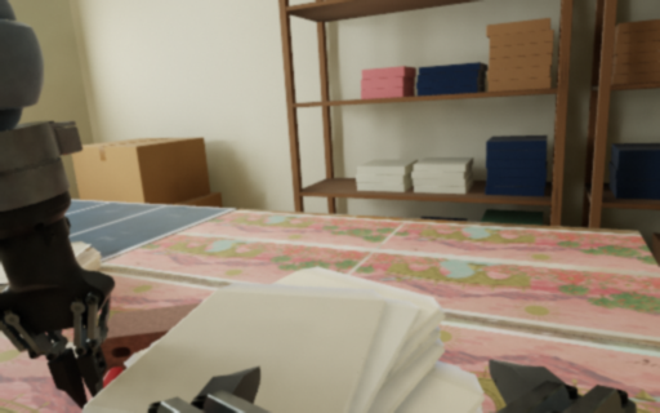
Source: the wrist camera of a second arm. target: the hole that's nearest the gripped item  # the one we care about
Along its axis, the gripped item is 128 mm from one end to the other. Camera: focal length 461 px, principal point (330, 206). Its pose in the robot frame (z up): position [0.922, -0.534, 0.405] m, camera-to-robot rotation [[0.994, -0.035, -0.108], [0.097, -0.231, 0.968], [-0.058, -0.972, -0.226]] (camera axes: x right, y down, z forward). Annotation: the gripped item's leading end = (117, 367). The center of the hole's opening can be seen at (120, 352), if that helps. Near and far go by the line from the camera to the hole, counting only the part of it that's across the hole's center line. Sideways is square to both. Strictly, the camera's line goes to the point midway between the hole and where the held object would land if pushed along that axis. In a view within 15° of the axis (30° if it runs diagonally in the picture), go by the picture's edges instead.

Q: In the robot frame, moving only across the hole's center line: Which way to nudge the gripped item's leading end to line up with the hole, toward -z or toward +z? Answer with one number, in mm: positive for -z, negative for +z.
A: -11.8
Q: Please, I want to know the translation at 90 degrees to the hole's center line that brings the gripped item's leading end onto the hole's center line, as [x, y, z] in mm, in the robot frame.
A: [1.8, 0.4, 11.8]
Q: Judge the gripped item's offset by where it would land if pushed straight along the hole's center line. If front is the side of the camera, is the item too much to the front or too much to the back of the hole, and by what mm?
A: Too much to the back, 10.6 mm.
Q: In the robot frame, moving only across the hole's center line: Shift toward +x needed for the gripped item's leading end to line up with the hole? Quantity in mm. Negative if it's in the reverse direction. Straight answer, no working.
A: 1.8
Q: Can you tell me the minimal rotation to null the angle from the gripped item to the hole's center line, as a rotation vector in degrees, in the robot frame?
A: [0, 0, 1]
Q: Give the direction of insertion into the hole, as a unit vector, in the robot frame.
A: [-0.20, 0.98, 0.00]
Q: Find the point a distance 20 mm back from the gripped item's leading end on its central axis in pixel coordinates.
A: (110, 379)
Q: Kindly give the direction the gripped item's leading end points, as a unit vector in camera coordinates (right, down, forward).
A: [-0.09, -0.21, 0.97]
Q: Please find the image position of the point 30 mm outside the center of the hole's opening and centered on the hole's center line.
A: (110, 368)
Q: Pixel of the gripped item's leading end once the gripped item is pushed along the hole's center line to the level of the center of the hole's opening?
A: (120, 362)
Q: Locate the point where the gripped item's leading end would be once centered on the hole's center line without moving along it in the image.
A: (117, 357)
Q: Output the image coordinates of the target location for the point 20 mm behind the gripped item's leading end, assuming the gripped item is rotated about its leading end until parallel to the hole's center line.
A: (110, 379)
